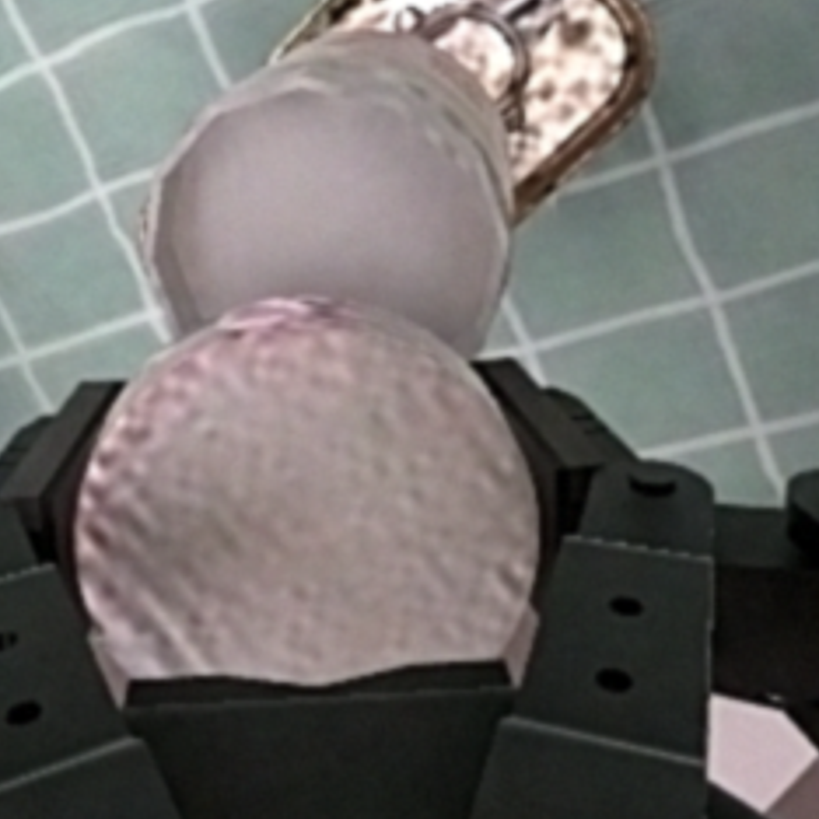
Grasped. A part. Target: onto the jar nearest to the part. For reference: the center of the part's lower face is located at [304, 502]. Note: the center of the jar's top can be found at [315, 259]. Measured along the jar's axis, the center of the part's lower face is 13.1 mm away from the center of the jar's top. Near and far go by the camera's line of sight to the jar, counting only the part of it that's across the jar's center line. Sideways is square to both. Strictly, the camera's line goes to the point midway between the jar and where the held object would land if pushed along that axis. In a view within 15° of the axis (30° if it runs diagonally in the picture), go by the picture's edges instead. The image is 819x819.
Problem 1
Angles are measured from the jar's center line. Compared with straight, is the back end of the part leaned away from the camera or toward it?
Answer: Toward the camera
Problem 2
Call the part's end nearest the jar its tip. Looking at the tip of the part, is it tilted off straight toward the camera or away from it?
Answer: Away
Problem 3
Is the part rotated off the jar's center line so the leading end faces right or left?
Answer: Left
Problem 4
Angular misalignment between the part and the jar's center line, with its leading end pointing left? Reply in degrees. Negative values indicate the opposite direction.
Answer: 11.3
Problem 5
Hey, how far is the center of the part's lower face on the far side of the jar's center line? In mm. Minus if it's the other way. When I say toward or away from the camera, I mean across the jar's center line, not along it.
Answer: 25.1
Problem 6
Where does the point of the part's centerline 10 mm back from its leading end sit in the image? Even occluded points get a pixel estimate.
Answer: [307, 545]
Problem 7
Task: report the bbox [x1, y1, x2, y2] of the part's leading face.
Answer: [90, 296, 519, 693]
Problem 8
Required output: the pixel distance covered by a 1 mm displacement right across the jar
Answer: 7.6
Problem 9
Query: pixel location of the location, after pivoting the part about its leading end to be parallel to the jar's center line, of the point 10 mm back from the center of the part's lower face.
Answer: [285, 551]
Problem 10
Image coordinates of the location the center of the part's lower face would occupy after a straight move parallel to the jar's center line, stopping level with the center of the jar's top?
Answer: [325, 447]
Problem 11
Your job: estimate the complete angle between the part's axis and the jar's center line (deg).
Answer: 15.7 degrees
